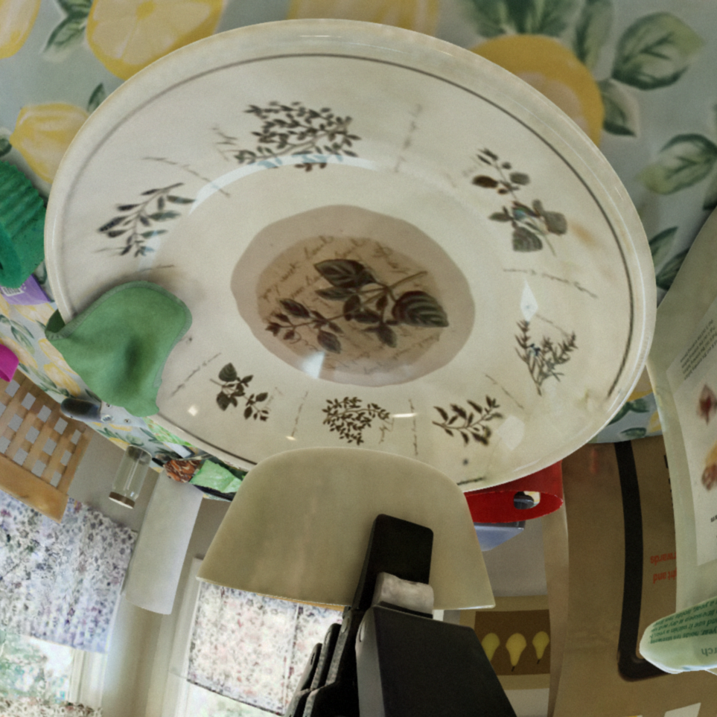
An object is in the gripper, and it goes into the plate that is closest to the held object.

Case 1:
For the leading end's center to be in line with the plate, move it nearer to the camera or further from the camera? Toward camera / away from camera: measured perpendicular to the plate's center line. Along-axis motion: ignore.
nearer

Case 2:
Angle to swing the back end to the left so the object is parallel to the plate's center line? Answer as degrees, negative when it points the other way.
3

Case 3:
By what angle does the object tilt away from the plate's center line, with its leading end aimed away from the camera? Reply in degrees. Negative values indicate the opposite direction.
1

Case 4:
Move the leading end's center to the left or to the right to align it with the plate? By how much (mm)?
left, 31 mm

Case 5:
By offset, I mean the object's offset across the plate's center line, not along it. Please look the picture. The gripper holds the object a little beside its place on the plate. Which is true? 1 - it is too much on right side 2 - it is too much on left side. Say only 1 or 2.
1
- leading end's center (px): (355, 484)
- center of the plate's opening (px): (315, 394)
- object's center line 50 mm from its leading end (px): (346, 574)
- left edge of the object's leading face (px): (262, 470)
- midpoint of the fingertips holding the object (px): (398, 530)
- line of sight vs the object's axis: 71 deg

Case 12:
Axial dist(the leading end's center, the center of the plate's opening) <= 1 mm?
no
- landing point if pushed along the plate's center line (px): (364, 428)
